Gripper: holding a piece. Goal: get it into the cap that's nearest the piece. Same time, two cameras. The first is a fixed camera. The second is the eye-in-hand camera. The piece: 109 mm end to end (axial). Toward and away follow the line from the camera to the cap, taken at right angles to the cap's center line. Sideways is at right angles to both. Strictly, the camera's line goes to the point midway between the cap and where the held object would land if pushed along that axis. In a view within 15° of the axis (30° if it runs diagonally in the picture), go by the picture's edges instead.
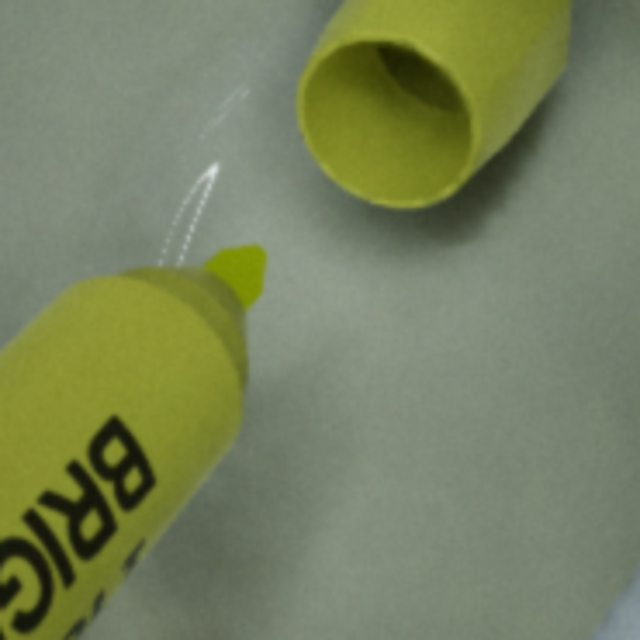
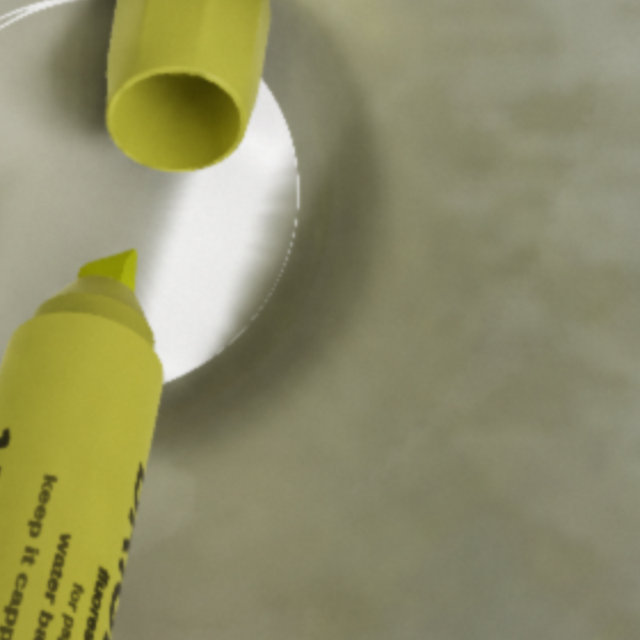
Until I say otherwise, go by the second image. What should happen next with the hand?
Tilt the piece's back end 3.4° right, pivoting on its leading end. Shift the piece 4 mm right. Then guide it straight in.
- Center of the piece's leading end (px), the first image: [247, 260]
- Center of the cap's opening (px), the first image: [386, 122]
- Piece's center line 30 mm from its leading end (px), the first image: [38, 488]
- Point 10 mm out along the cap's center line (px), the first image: [342, 178]
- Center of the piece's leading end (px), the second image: [119, 252]
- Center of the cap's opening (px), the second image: [175, 122]
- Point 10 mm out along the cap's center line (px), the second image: [166, 183]
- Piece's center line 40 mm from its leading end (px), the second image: [35, 569]
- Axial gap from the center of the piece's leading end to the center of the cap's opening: 21 mm
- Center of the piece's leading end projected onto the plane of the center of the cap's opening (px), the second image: [143, 118]
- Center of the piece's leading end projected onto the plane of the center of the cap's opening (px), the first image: [348, 134]
